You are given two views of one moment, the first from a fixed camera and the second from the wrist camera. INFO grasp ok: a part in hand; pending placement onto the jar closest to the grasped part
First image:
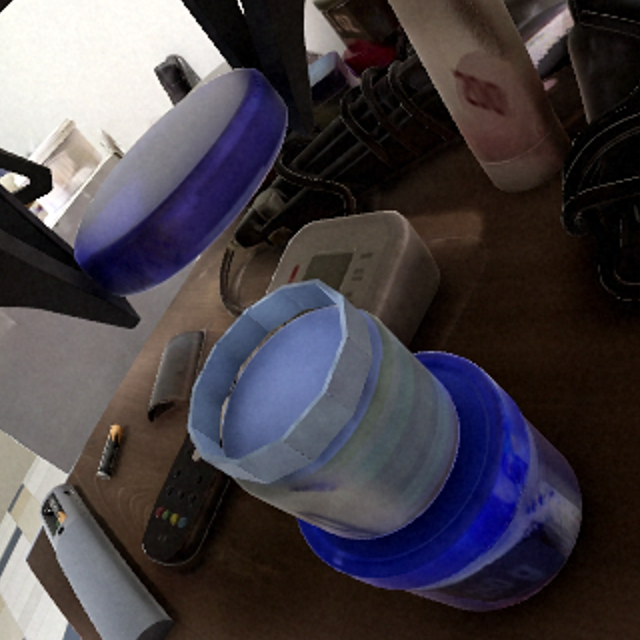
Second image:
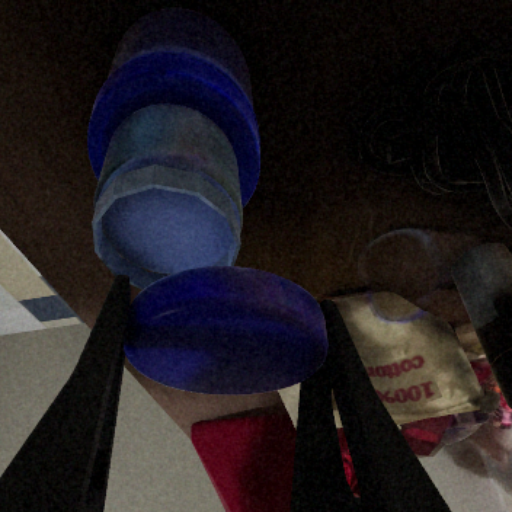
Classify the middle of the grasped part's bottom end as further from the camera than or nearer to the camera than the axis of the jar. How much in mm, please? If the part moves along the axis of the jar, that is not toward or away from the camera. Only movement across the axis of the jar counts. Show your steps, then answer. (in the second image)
The second image: leading end at (225, 324), jar at (167, 248)
The first image: leading end at (193, 196), jar at (260, 366)
Let g be the gap along the axis, d the offset away from the second image's camera, and s the offset to the right in the second image
s ≈ 19.9 mm
In the second image it looks 20.4 mm out along the axis: 0.7 g + 0.71 d - 0.07 s = 20.4
In the first image it looks 36.2 mm out along the axis: 0.85 g - 0.52 d + 0.01 s = 36.2
Solving: g = 38.1 mm, d = -6.9 mm
Answer: Nearer, 6.9 mm
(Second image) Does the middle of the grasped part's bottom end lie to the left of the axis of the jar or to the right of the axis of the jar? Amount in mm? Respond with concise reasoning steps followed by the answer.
Leading end at (225, 324), jar at (167, 248)
Gap along the axis ≈ 38.1 mm
Pushed straight on, it lands at (223, 238)
Its miss has a component of 54.8 px to the right
Scale that way ≈ 2.75 px/mm
Offset = 54.8 / 2.75 = 19.9 mm
Answer: Right, 19.9 mm
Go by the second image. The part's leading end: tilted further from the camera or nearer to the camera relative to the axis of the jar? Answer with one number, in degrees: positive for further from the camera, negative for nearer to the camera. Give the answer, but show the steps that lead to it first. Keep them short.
Leading end at (225, 324)
10 mm back along its center line: (225, 352)
If it were straight, that would be at (226, 351)
The difference has a component of 1.1 px further from the camera
At about 1.77 px/mm, that's 1.1 / 1.77 = 0.6 mm
Its rear end leans asin(0.6 / 10) = 3° that way, so its leading end points nearer to the camera
Answer: -3
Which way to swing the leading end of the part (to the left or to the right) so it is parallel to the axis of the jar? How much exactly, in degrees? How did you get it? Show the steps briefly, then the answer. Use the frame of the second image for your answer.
Leading end at (225, 324)
10 mm back along its center line: (225, 352)
If it were straight, that would be at (226, 351)
The difference has a component of 0.6 px to the left
At about 3.36 px/mm, that's 0.6 / 3.36 = 0.2 mm
Its rear end leans asin(0.2 / 10) = 1° that way, so its leading end points to the right
Answer: Left, 1°
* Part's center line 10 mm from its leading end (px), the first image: (164, 166)
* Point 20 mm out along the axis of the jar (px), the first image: (202, 318)
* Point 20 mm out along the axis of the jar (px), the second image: (164, 290)
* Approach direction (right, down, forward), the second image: [-0.04, -0.85, 0.52]
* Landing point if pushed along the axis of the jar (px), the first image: (296, 297)
